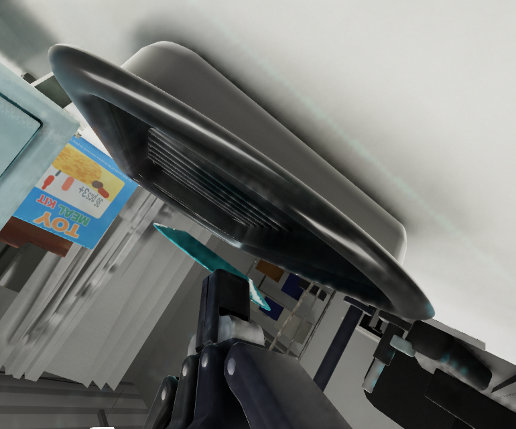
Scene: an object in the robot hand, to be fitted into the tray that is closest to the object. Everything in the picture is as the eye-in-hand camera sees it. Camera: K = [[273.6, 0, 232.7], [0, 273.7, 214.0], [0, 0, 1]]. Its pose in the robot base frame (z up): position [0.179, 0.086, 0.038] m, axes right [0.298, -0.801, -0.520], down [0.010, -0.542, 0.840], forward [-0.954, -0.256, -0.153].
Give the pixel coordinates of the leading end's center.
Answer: (218, 255)

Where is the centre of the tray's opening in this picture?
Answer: (204, 214)

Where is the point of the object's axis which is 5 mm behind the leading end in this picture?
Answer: (214, 261)

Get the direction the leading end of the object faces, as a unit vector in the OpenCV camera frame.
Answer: [0.59, -0.79, 0.15]

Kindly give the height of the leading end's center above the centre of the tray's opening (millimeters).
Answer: 18 mm

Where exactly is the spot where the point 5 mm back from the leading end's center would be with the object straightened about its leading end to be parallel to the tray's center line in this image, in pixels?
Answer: (215, 262)

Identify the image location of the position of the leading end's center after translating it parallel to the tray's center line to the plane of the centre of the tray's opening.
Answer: (232, 233)

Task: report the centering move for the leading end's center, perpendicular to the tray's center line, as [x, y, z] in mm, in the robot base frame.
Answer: [7.7, 25.6, 0.0]

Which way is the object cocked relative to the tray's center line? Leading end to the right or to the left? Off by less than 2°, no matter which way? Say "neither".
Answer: Right

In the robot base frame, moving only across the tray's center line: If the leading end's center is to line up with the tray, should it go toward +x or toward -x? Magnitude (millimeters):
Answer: Hard to tell from this view: somewhere between 6 mm +x and 20 mm +x. A closer look or another angle would help.

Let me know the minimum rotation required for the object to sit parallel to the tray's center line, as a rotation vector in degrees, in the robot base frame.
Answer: [5, 1, 0]

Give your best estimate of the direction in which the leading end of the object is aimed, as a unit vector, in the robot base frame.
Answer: [0.03, -0.08, -1.00]

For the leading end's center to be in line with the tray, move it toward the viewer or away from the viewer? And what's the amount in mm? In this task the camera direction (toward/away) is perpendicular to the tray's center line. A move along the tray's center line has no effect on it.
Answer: Unclear from this view: probably between 17 mm toward and 6 mm away. A closer look or another angle would help.
